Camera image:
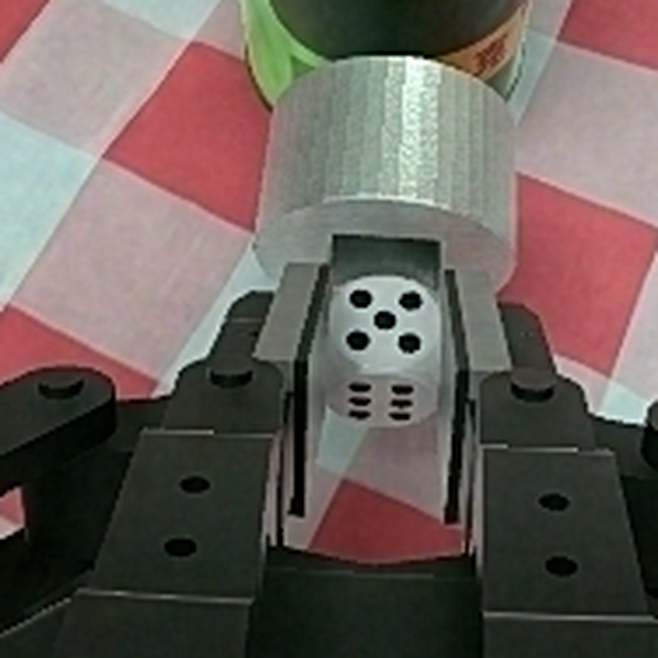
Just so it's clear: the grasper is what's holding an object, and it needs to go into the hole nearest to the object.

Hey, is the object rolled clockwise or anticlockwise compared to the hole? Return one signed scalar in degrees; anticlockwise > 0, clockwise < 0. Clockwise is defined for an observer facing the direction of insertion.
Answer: 0
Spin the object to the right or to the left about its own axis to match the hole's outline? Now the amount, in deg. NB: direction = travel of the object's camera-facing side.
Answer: 0 deg
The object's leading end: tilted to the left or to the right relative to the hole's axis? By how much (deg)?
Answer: Left, 1 deg
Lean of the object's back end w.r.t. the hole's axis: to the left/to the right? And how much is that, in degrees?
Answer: Right, 1 deg
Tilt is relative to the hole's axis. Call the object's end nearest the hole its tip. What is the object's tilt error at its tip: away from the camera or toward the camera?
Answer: The tip is off by 10° away from the camera.
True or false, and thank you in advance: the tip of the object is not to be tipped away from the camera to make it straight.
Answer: True
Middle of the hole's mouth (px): (384, 264)
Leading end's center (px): (385, 304)
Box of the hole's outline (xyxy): [323, 232, 447, 292]
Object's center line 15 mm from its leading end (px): (381, 386)
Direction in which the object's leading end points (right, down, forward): [0.06, -0.74, 0.67]
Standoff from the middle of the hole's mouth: 8.0 mm
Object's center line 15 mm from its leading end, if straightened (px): (379, 394)
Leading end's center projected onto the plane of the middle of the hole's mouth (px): (388, 259)
